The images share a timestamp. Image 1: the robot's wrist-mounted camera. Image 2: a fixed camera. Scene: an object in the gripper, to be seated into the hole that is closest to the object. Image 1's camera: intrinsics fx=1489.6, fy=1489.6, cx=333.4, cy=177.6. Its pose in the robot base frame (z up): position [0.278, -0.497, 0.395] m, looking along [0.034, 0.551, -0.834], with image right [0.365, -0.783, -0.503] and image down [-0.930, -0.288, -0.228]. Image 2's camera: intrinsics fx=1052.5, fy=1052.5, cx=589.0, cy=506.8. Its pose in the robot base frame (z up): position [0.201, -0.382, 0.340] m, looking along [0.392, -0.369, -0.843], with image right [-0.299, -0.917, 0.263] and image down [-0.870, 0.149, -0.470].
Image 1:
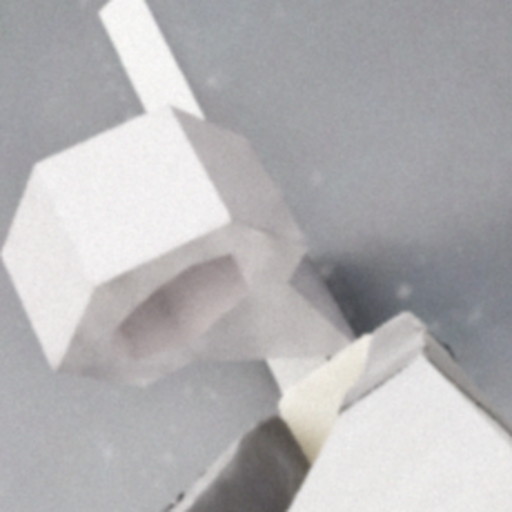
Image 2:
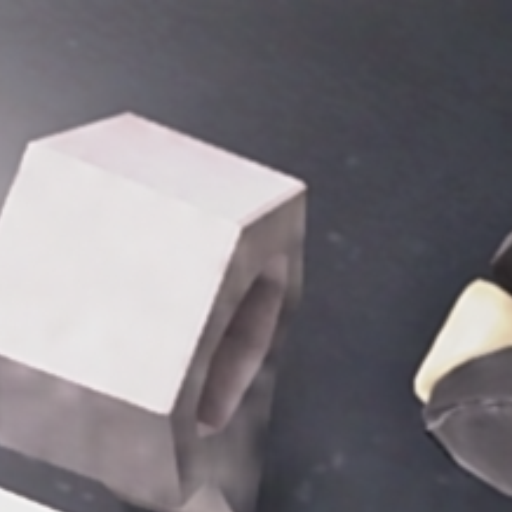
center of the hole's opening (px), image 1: [184, 308]
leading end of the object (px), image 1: [330, 362]
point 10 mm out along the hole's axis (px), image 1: [219, 378]
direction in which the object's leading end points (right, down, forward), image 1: [-0.52, -0.82, 0.26]
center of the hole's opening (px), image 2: [244, 346]
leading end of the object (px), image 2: [442, 332]
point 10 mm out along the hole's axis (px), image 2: [345, 384]
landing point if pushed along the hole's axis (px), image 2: [294, 274]
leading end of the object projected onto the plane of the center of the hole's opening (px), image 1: [267, 250]
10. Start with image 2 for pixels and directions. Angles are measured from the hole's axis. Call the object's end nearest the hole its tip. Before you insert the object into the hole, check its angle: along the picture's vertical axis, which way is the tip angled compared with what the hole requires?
Up
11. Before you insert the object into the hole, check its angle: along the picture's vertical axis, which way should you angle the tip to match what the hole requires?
Down
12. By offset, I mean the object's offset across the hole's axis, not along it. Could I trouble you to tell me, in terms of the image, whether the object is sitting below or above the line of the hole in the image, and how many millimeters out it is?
Above, 8.3 mm
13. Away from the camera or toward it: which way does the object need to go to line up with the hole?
toward
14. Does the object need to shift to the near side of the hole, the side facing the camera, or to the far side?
near
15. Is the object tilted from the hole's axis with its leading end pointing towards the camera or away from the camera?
towards
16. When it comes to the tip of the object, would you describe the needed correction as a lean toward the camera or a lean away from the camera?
Away
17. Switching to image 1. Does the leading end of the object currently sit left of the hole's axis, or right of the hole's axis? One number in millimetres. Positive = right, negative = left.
11.8
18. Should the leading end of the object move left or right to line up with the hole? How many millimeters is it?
left, 11.8 mm
